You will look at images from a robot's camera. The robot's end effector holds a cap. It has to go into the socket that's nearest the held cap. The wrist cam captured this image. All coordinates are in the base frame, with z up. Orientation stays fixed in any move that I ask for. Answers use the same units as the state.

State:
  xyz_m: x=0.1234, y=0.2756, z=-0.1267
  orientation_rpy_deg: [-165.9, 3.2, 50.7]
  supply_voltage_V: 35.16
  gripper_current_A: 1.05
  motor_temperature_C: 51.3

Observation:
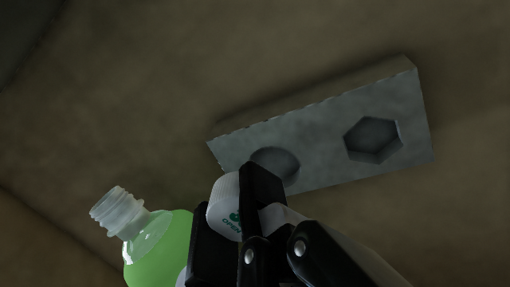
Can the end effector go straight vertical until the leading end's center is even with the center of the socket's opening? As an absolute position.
x=0.1234, y=0.2756, z=-0.1590

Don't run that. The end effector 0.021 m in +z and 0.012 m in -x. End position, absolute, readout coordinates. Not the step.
x=0.1114, y=0.2756, z=-0.1057
